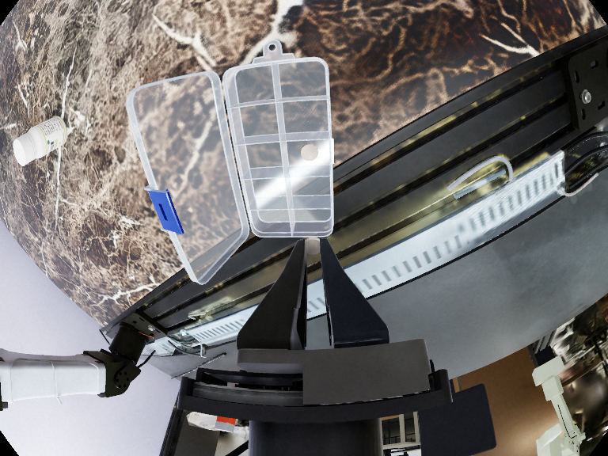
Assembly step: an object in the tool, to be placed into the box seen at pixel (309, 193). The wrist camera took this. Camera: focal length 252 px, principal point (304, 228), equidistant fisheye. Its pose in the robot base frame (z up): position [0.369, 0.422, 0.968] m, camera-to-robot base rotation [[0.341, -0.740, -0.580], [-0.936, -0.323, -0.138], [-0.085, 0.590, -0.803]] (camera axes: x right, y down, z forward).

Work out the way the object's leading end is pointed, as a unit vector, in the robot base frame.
[-0.03, 0.08, -1.00]
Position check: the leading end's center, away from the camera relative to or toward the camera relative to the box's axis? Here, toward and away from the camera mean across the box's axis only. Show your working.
Leading end at (312, 243), box at (309, 193)
Gap along the axis ≈ 30.9 mm
Pushed straight in, it lands at (315, 215)
Its miss has a component of 21.5 px away from the camera
Scale that way ≈ 1.23 px/mm
Offset = 21.5 / 1.23 = 17.5 mm
Answer: Away
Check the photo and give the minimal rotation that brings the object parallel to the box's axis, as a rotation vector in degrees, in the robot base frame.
[-4, -2, 0]
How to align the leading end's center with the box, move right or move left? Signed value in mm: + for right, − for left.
-6.1
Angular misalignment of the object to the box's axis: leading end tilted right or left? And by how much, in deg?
Can't tell exactly from this view: somewhere between 21 degrees left and 7 degrees right. I'd look again from closer, or from another side.
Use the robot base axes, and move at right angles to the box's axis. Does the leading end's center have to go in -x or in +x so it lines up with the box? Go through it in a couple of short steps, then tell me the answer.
Move right ≈ -6.1 mm, along [0.27, -0.96, 0.00]
Move away from the camera ≈ -17.5 mm, along [-0.96, -0.27, 0.00]
x: -6.1 × 0.27 + -17.5 × -0.96 = 15.2 mm
Answer: +x
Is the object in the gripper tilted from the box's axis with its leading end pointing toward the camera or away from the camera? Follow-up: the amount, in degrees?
Unclear from this view: somewhere between 20 degrees toward and 8 degrees away. I'd look again from closer, or from another side.
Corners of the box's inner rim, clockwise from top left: (285, 177), (330, 176), (331, 208), (289, 208)
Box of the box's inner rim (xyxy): [285, 176, 331, 208]
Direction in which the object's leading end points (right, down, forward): [0.00, -0.59, 0.81]
